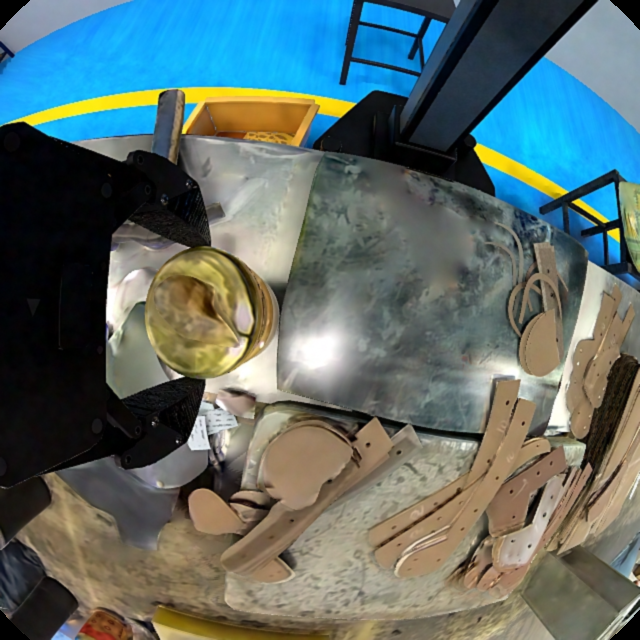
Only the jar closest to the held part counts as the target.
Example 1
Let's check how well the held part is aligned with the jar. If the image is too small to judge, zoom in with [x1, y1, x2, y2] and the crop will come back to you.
[100, 230, 290, 420]
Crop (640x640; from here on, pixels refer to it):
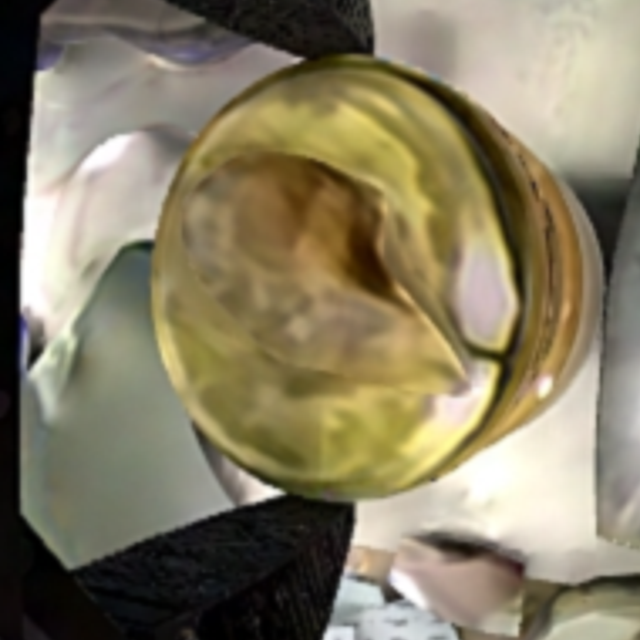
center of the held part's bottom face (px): (347, 278)
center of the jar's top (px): (380, 281)
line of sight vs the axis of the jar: 17 degrees
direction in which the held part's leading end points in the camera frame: [0.09, 0.00, 1.00]
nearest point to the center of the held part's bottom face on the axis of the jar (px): (348, 279)
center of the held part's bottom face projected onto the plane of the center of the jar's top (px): (378, 280)
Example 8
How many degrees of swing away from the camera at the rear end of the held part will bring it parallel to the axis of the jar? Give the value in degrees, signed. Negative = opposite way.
-9
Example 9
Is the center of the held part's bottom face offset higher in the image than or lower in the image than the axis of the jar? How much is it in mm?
higher, 0.1 mm
